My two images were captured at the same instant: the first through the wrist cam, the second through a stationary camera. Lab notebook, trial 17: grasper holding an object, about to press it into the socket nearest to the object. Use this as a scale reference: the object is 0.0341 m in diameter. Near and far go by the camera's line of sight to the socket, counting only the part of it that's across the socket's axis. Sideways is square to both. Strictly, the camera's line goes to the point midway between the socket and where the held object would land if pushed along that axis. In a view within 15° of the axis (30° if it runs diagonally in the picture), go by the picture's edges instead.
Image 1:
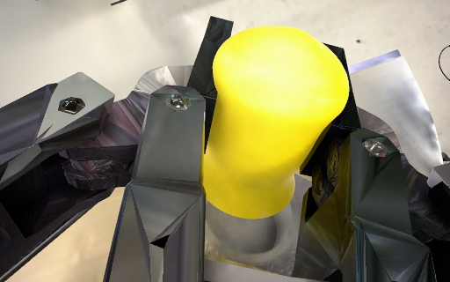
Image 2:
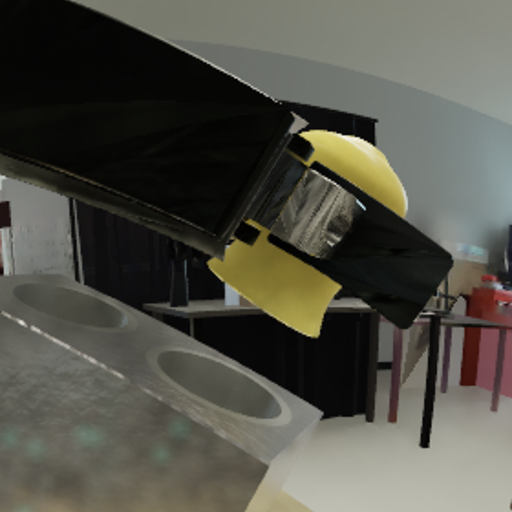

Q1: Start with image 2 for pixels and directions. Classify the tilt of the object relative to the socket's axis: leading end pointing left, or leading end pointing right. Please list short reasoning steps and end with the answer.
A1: Leading end at (263, 299)
30 mm back along its center line: (328, 206)
If it were straight, that would be at (311, 196)
The difference has a component of 19.9 px right
At about 4.11 px/mm, that's 19.9 / 4.11 = 4.8 mm
Its back end leans asin(4.8 / 30) = 9° that way, so its leading end points left
=> left
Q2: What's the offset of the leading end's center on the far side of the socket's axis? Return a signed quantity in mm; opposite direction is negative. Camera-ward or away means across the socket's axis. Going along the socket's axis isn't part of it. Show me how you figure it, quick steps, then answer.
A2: Image 2: leading end at (263, 299), socket at (220, 382)
Image 1: leading end at (244, 173), socket at (248, 207)
Let g be the gap along the axis, d the offset away from image 2's camera, and s the offset to the right in image 2
s ≈ 0.9 mm
In image 2 it looks 24.6 mm out along the axis: 0.95 g + 0.3 d = 24.6
In image 1 it looks -6.4 mm across the axis (right is positive): -0.96 d - 0.29 s = -6.4
Solving: g = 23.9 mm, d = 6.4 mm
=> +6.4
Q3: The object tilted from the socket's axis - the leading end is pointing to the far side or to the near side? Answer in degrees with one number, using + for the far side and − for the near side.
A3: 0
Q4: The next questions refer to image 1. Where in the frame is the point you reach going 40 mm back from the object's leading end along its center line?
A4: (281, 72)
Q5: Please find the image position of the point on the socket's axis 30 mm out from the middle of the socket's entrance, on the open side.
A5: (267, 171)
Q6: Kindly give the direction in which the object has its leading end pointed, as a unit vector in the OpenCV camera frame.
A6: [-0.18, 0.67, 0.72]
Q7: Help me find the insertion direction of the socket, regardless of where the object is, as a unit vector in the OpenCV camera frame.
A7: [-0.14, 0.55, 0.82]
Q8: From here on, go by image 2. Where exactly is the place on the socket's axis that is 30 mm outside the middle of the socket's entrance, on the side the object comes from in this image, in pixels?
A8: (268, 278)
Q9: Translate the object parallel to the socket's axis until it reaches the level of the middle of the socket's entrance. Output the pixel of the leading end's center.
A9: (226, 377)
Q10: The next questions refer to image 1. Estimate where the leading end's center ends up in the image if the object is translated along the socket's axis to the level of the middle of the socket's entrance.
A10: (233, 201)
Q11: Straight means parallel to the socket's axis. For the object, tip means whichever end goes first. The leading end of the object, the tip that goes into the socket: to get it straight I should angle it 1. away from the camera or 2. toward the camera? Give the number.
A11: 1
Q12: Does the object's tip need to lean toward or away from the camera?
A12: It needs to lean away from the camera.
